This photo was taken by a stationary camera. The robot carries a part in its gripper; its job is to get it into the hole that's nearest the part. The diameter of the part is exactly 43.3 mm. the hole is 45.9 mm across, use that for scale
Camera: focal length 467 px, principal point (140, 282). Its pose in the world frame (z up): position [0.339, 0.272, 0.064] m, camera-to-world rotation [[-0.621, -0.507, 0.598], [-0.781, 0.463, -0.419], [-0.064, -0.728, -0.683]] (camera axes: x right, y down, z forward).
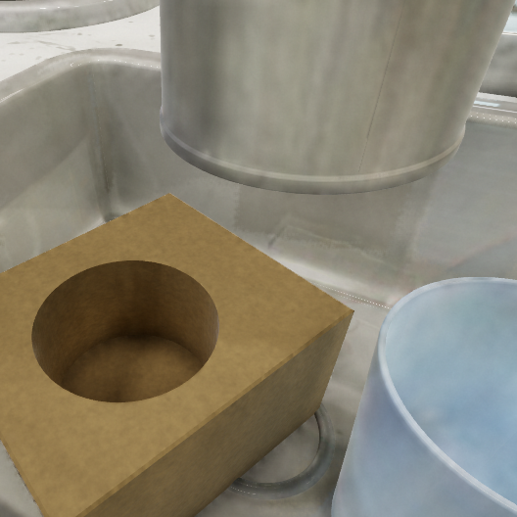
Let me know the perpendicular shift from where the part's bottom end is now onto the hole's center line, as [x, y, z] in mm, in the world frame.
[25.6, 20.6, 0.0]
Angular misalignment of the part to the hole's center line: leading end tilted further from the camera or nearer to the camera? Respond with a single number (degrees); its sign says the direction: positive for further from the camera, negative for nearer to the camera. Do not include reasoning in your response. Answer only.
-1
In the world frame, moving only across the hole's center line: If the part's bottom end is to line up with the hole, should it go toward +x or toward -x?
+x
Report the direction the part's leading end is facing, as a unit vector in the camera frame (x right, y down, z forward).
[0.06, 0.73, 0.68]
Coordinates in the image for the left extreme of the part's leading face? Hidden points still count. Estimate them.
(160, 123)
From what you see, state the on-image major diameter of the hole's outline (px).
188
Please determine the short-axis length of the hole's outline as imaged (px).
140
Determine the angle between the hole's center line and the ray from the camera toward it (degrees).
42
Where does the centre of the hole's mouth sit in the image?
(124, 321)
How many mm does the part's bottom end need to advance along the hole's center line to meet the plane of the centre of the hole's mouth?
52.5 mm
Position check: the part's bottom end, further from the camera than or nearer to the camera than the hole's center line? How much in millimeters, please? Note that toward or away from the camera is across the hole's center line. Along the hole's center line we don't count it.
4.4 mm nearer
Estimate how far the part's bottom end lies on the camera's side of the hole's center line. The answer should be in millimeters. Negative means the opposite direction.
4.4
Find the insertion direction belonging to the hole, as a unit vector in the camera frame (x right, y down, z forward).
[0.06, 0.73, 0.68]
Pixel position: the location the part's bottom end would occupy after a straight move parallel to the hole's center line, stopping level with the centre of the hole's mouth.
(261, 338)
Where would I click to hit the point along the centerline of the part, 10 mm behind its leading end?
(311, 51)
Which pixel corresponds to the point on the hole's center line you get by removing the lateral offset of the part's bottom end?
(97, 113)
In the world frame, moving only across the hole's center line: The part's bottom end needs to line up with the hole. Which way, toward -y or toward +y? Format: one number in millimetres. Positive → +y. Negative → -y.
20.6
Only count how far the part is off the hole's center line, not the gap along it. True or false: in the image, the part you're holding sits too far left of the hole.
False
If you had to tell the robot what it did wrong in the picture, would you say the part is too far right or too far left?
I'd say it's too far right.
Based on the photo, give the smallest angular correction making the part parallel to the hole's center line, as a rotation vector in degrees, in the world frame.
[0, 0, 0]
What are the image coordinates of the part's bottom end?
(299, 120)
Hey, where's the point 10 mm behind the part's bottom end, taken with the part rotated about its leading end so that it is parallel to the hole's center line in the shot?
(311, 51)
